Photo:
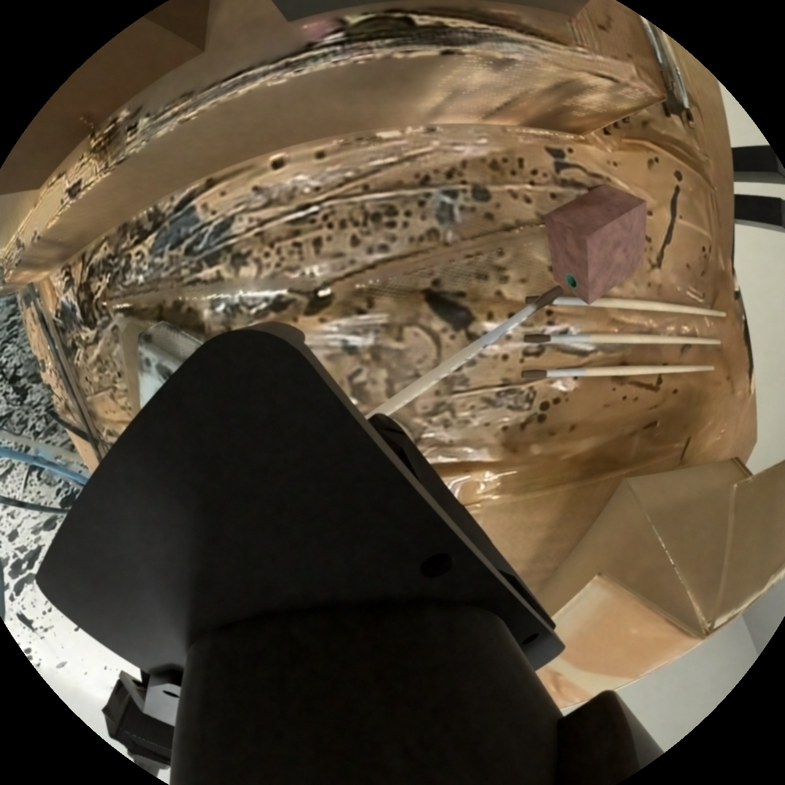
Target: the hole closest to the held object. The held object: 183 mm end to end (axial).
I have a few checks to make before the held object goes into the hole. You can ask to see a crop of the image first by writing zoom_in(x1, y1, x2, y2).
zoom_in(500, 230, 630, 360)
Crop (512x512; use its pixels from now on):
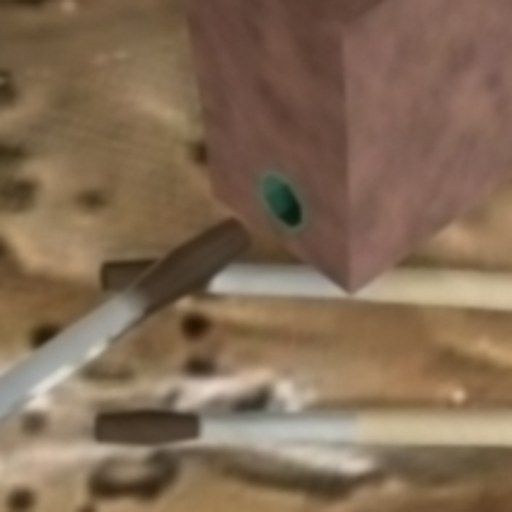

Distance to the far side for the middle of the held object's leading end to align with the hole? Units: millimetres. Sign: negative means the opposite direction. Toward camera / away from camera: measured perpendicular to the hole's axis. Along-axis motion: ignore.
9

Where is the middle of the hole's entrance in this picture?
(282, 201)

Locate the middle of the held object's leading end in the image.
(238, 232)

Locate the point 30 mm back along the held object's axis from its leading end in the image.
(34, 374)

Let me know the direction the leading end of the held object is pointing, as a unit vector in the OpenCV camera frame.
[0.82, -0.56, -0.12]

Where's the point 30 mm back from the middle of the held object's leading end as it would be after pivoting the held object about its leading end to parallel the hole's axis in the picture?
(31, 371)

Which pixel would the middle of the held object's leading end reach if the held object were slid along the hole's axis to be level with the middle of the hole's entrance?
(314, 181)

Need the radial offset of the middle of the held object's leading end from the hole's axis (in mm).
9 mm
